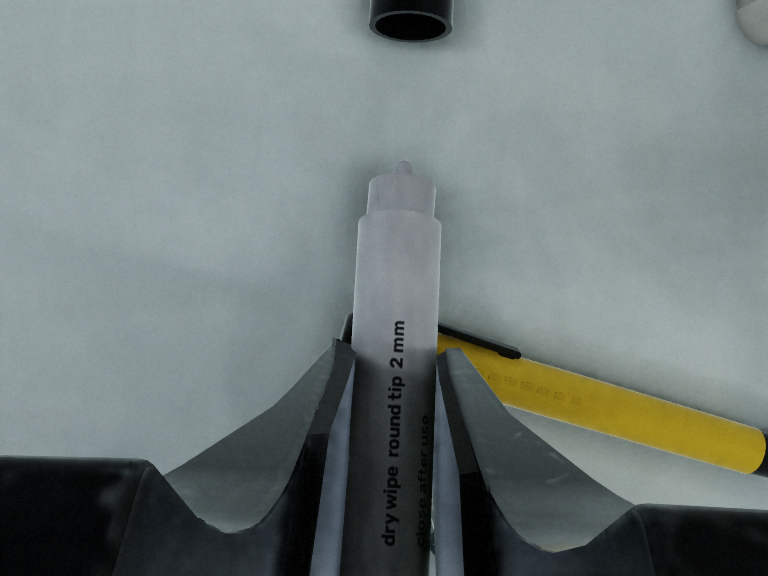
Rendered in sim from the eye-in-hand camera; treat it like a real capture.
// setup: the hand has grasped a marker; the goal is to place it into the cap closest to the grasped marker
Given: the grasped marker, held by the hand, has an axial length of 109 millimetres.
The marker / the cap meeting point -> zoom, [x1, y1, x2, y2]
[170, 0, 640, 470]
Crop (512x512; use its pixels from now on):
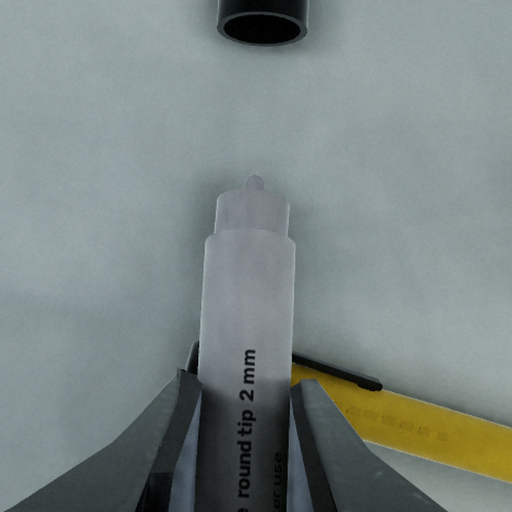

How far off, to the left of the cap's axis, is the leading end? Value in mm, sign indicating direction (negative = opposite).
-0.1

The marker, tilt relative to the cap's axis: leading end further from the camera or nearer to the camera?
Further

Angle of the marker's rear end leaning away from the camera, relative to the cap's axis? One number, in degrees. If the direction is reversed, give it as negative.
-12.3

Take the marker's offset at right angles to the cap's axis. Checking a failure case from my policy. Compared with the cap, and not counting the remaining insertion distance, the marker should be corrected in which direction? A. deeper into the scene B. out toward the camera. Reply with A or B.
A

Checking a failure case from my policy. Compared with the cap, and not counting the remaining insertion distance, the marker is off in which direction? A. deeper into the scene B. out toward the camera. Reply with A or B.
B
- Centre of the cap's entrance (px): (262, 29)
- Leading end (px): (255, 175)
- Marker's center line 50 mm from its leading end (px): (242, 459)
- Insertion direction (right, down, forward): [0.05, -1.00, 0.05]
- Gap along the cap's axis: 27.5 mm
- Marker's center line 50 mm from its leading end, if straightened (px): (241, 459)
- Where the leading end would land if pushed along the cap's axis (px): (263, 23)
